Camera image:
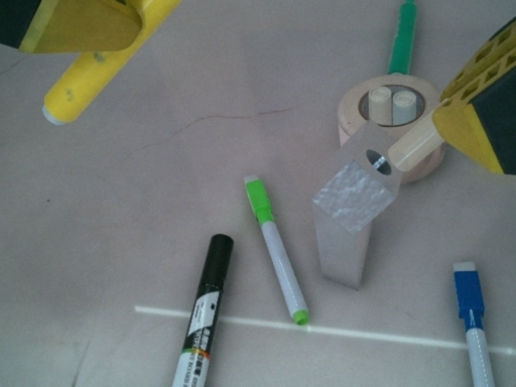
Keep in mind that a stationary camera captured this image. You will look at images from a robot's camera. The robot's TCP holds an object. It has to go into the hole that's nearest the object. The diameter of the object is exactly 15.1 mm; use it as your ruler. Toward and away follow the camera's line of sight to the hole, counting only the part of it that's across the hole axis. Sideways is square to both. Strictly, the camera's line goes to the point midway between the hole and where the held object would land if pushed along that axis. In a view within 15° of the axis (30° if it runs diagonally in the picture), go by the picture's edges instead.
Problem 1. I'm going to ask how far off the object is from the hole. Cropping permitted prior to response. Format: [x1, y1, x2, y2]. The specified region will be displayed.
[360, 90, 490, 220]
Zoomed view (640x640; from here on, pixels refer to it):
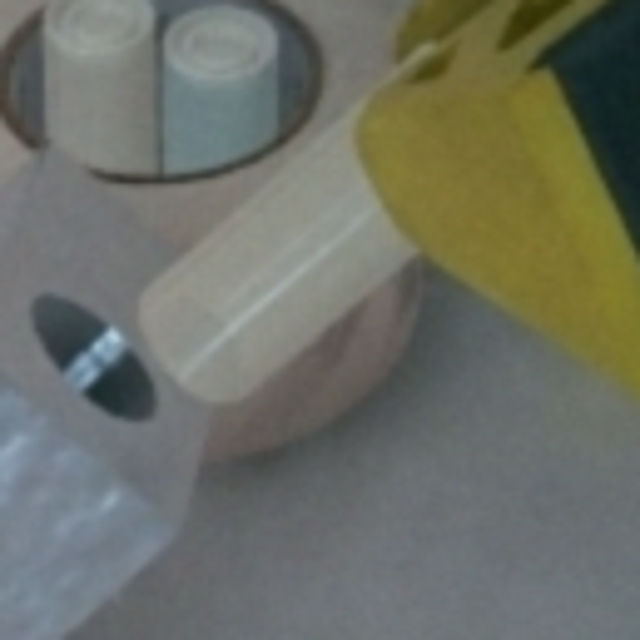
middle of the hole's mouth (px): (94, 358)
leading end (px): (195, 343)
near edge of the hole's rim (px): (68, 381)
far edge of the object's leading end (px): (225, 315)
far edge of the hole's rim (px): (119, 335)
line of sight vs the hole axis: 66°
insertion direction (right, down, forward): [-0.57, 0.61, 0.55]
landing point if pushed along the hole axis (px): (144, 390)
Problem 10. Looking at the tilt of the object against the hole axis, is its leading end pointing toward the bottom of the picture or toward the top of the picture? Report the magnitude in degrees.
up, 2°
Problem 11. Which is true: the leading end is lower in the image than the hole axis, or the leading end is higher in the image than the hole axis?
lower
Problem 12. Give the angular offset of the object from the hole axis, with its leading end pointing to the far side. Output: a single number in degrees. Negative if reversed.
11
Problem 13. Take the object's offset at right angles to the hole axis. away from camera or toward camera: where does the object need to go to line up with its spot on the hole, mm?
toward camera, 3 mm
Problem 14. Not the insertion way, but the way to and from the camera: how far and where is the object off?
3 mm too far from the camera
